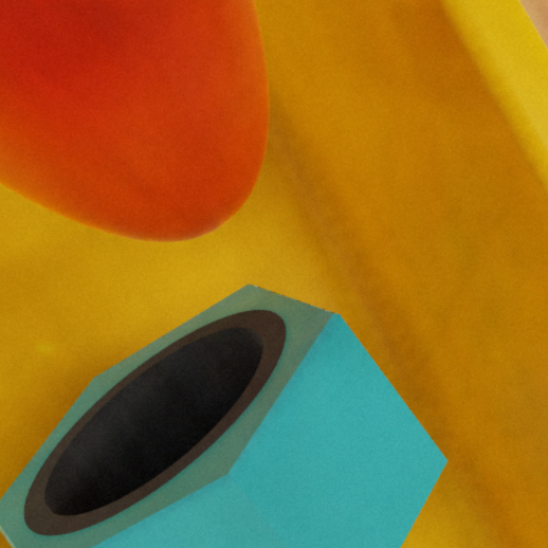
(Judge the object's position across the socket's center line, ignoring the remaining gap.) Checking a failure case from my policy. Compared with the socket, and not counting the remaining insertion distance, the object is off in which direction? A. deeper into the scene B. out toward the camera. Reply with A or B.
A
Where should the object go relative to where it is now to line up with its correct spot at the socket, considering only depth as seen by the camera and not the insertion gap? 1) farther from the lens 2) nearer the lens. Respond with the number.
2
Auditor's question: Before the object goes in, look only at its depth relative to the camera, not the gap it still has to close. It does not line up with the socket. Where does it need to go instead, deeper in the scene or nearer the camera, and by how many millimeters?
Nearer the camera, 8.4 mm
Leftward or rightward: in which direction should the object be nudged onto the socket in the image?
Leftward
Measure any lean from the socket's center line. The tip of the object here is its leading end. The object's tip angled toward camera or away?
away
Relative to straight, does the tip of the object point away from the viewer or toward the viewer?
away
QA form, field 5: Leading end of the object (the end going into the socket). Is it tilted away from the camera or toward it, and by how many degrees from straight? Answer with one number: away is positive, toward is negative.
3°
